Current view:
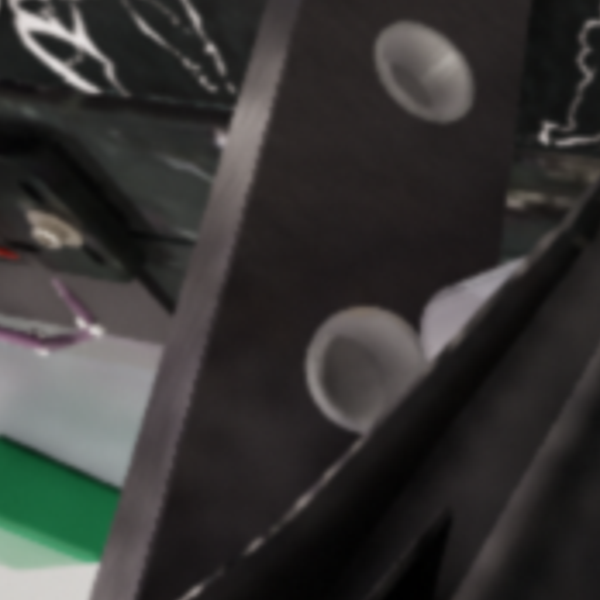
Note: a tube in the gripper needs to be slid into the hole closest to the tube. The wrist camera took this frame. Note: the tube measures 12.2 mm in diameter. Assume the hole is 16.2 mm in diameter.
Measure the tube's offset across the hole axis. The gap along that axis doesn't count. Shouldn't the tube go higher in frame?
Yes

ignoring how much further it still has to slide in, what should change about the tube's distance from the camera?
make it farther
